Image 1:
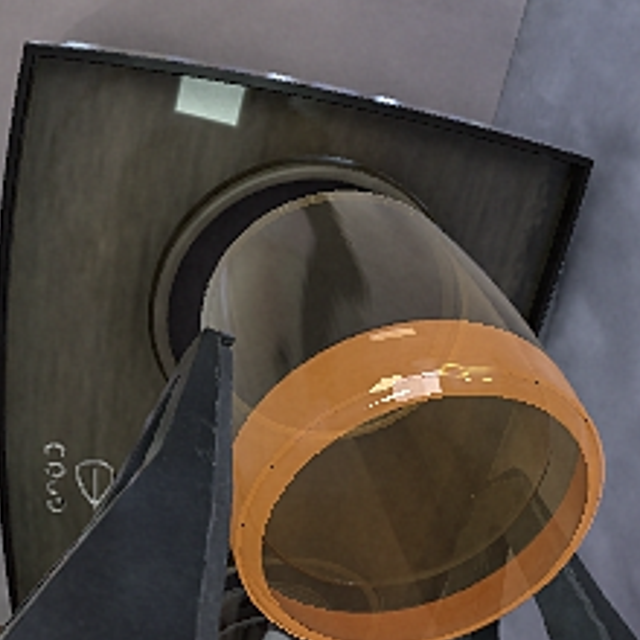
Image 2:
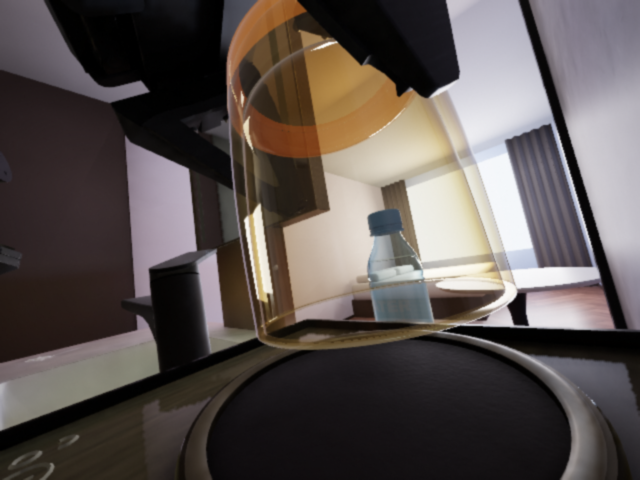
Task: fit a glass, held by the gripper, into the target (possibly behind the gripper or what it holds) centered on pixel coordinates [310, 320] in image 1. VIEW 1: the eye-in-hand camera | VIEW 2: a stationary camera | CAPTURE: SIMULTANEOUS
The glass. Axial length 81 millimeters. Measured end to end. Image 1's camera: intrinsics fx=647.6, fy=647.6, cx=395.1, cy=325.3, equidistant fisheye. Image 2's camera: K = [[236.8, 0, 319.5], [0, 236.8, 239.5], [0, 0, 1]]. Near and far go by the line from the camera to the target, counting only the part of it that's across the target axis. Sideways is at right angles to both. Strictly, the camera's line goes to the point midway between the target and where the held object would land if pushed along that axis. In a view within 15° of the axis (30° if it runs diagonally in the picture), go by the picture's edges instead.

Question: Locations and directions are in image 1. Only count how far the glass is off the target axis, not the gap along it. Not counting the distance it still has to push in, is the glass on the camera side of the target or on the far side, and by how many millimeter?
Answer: On the camera side, 4.4 mm.
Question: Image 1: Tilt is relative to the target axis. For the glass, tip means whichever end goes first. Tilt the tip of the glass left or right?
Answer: Left
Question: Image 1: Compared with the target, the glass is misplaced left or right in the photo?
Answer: Right
